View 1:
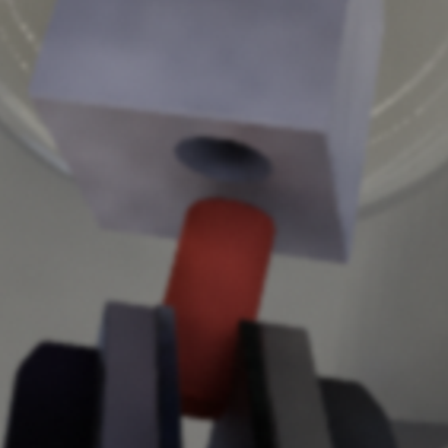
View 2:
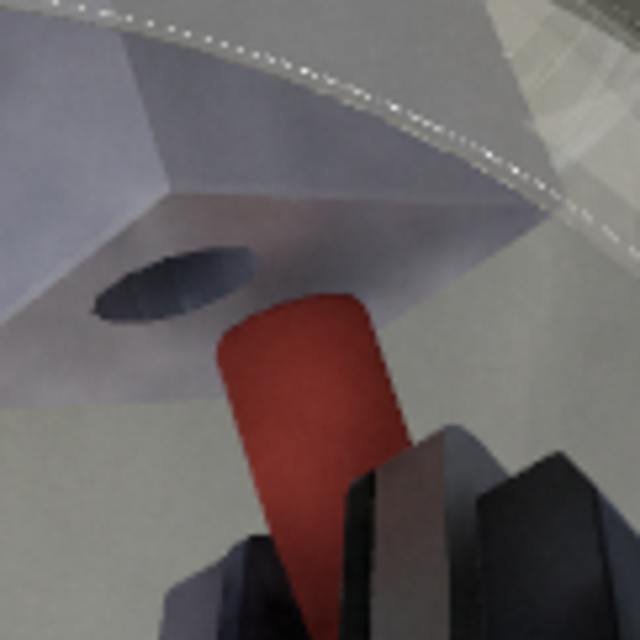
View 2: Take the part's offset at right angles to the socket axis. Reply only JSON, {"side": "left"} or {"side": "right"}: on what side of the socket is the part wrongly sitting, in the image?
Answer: {"side": "right"}
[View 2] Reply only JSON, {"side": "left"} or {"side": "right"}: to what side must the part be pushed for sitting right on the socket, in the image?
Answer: {"side": "left"}
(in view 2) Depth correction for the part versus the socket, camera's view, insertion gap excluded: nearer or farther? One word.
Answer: nearer
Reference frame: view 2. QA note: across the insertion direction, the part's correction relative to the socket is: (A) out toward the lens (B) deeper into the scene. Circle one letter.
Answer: A
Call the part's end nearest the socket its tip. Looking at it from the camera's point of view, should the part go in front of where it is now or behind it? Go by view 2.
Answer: front
